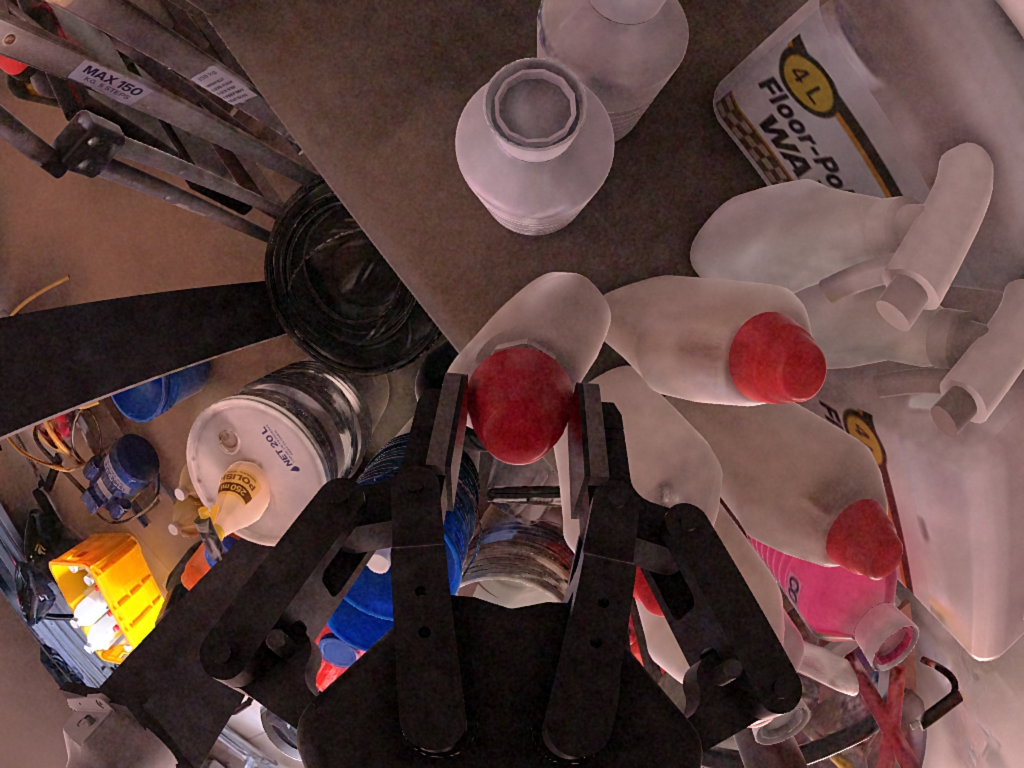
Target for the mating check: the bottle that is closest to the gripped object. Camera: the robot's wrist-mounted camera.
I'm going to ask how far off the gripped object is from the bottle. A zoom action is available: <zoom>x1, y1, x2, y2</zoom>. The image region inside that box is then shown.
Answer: <zoom>410, 280, 610, 480</zoom>
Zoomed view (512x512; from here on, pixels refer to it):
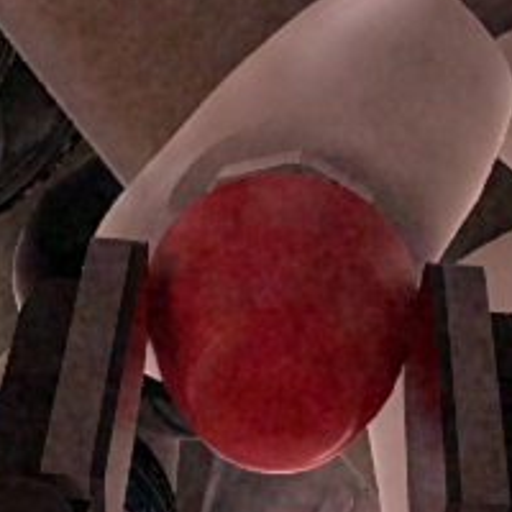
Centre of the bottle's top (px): (282, 267)
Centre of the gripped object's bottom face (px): (281, 304)
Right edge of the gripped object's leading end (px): (419, 305)
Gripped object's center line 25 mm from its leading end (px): (277, 383)
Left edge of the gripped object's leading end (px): (144, 303)
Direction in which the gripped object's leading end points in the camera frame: [0.03, -0.31, 0.95]
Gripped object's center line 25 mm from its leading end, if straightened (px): (275, 364)
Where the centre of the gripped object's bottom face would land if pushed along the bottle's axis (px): (282, 295)

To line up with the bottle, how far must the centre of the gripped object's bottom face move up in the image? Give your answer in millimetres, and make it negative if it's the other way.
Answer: +3.8

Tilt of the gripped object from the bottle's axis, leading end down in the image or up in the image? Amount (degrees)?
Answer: Up, 5°

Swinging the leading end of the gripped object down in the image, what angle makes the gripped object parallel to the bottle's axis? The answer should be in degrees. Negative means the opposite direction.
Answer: +5
